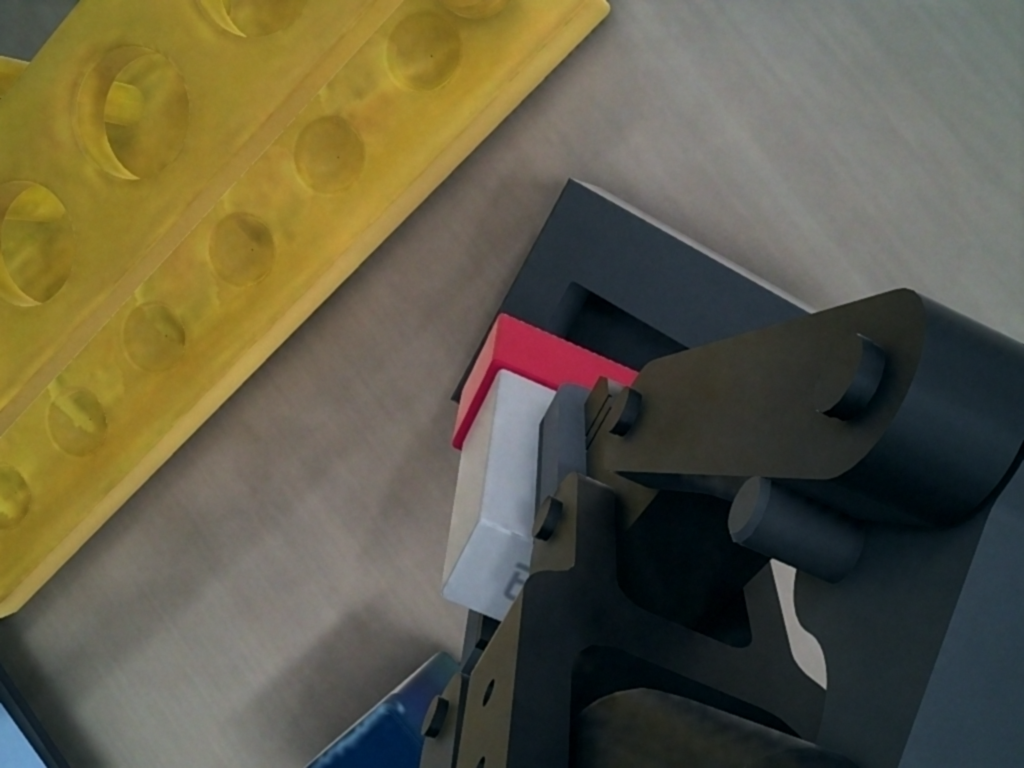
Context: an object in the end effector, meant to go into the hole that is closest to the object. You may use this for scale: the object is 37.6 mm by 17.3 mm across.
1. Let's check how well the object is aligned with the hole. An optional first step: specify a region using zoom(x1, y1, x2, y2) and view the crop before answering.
zoom(400, 180, 830, 610)
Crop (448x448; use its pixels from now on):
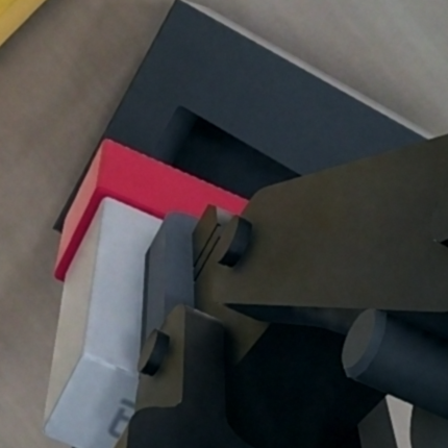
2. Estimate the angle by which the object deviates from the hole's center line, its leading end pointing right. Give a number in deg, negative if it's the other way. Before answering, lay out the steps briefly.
Leading end at (184, 223)
10 mm back along its center line: (184, 248)
If it were straight, that would be at (170, 229)
The difference has a component of 13.6 px right
At about 5.97 px/mm, that's 13.6 / 5.97 = 2.3 mm
Its tail end leans asin(2.3 / 10) = 13° that way, so its leading end points left
So: -13
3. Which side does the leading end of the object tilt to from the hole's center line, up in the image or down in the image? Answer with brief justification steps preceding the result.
Leading end at (184, 223)
10 mm back along its center line: (184, 248)
If it were straight, that would be at (170, 229)
The difference has a component of 19.0 px down in the image
At about 6.08 px/mm, that's 19.0 / 6.08 = 3.1 mm
Its tail end leans asin(3.1 / 10) = 18° that way, so its leading end points up in the image
So: Up
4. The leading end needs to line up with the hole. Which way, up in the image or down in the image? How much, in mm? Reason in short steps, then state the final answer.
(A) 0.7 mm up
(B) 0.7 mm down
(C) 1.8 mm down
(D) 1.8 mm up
Leading end at (184, 223), hole at (242, 199)
Gap along the axis ≈ 26.4 mm
Pushed straight in, it lands at (215, 208)
Its miss has a component of 9.3 px down in the image
Scale that way ≈ 5.18 px/mm
Offset = 9.3 / 5.18 = 1.8 mm
So: D
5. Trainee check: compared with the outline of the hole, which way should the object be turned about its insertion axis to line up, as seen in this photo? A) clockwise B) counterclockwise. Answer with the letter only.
A
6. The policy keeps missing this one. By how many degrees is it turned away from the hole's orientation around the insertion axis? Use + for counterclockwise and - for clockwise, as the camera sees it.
2°
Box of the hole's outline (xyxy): [131, 103, 359, 296]
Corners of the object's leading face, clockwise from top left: (104, 136), (305, 224), (259, 304), (63, 221)
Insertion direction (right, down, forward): [0.28, -0.10, 0.95]
